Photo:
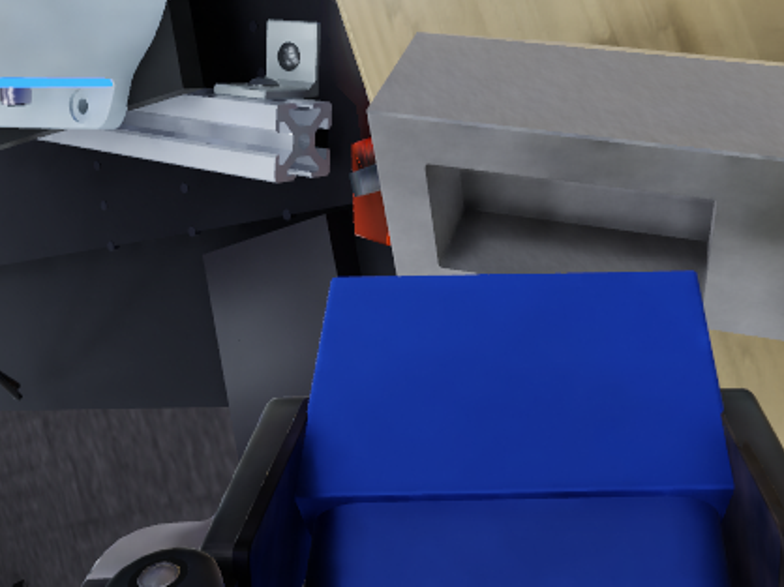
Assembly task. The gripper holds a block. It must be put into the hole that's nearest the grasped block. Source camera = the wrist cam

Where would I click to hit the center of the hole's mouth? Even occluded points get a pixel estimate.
(566, 236)
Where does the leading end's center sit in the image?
(516, 324)
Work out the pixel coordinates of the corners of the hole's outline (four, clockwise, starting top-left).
(424, 163), (717, 200), (702, 307), (438, 267)
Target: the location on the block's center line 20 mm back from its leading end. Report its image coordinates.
(516, 426)
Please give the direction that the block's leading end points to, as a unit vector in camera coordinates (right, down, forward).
[-0.02, -0.69, 0.72]
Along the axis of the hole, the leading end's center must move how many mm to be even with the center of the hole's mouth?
41 mm
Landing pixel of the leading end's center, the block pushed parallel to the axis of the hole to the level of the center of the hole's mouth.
(560, 182)
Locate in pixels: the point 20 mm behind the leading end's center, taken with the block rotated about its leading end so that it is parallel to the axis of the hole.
(487, 416)
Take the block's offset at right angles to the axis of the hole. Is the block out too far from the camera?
No
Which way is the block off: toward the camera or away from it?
Toward the camera, 16 mm.
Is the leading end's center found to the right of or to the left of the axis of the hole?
left
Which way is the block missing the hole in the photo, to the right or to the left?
It's missing it to the left.
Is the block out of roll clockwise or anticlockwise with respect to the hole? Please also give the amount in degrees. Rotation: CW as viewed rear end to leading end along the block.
2.3° clockwise
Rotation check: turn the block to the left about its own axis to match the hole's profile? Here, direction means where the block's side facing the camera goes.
yes
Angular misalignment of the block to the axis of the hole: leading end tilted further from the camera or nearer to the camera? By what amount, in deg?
3.5° nearer
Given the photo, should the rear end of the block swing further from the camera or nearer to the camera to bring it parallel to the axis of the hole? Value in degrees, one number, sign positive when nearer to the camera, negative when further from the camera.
3.5
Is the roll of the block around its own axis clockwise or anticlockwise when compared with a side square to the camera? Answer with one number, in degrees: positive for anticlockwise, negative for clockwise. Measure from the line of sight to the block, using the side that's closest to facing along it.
0.6
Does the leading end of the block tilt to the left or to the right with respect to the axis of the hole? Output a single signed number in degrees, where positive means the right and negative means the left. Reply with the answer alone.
-15.0
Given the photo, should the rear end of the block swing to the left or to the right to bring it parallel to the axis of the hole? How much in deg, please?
15.0° left
